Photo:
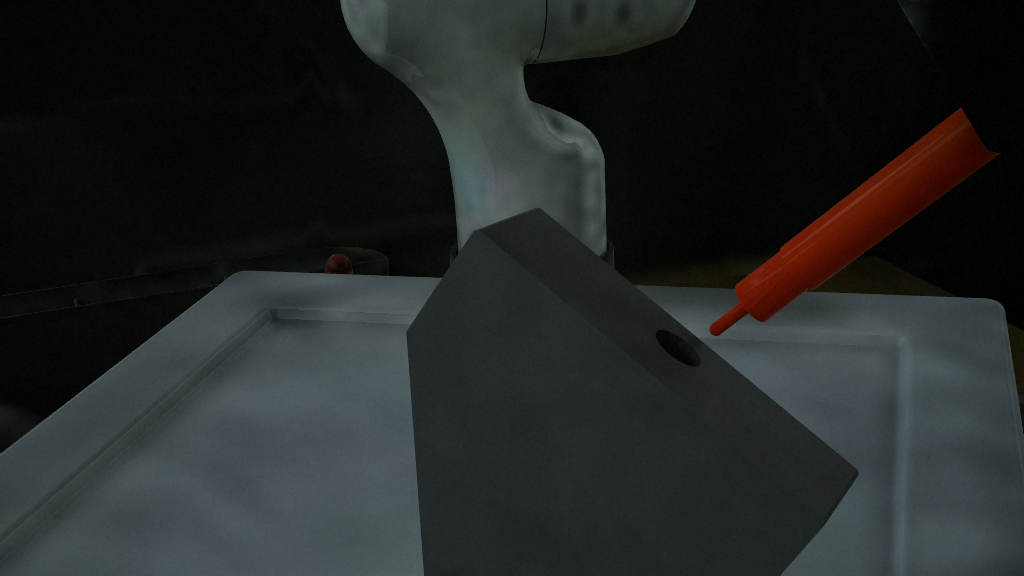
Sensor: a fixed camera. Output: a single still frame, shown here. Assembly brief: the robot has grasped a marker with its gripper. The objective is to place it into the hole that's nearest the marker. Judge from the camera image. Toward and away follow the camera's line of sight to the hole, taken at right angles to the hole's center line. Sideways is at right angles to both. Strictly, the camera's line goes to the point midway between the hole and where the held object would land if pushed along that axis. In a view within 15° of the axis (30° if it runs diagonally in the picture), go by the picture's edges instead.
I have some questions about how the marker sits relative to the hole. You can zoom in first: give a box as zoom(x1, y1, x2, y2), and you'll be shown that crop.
zoom(600, 170, 870, 440)
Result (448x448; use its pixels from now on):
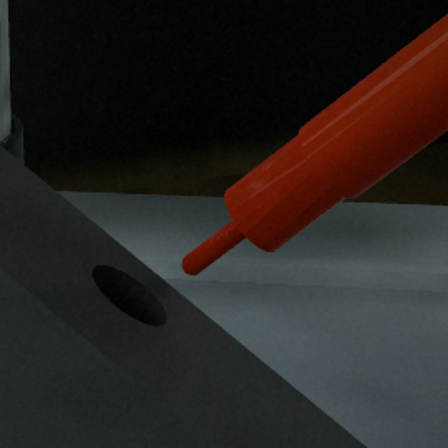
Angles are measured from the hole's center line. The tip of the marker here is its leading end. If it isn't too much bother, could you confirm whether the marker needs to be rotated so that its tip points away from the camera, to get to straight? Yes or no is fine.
No
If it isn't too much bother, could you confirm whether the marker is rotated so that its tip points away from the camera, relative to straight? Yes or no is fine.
Yes
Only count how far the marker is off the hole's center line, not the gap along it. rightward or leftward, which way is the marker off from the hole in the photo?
rightward
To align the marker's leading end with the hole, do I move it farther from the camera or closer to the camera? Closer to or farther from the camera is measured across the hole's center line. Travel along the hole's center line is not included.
closer
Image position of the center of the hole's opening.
x=129, y=295
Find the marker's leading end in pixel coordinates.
x=184, y=270
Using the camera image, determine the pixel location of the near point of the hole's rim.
x=118, y=308
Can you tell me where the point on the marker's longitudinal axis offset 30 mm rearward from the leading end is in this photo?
x=403, y=105
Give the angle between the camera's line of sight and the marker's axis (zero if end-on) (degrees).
66 deg
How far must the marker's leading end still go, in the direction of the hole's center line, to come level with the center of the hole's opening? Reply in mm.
2.2 mm
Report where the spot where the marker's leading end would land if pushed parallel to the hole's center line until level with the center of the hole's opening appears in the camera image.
x=172, y=285
